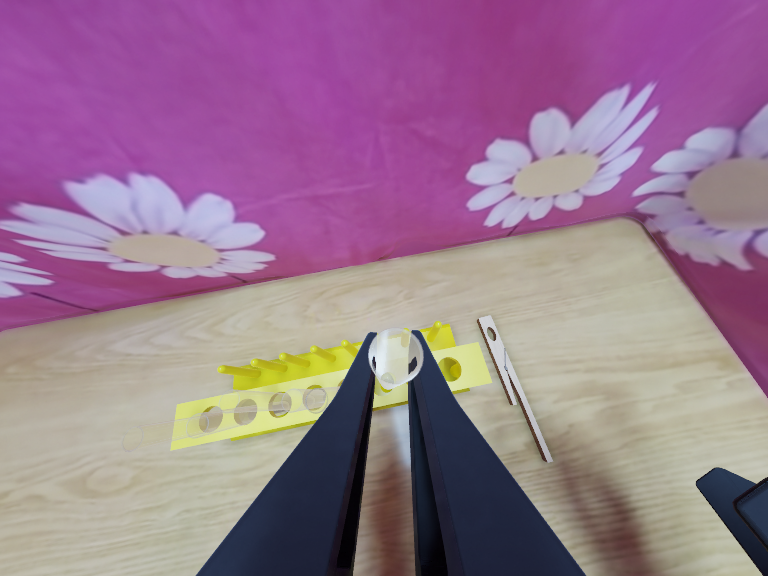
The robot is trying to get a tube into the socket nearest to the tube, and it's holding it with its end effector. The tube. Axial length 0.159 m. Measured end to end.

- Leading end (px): (388, 381)
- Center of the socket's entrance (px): (382, 383)
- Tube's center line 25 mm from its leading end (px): (388, 379)
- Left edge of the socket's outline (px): (370, 383)
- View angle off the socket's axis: 5°
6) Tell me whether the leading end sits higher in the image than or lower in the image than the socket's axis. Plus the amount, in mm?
Higher, 0.8 mm
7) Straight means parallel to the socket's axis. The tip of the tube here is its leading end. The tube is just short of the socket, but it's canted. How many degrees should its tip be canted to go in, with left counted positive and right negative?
-3°
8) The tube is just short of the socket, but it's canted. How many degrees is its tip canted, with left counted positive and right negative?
+3°
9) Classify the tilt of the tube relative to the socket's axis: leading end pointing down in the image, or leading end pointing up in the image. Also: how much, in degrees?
0°
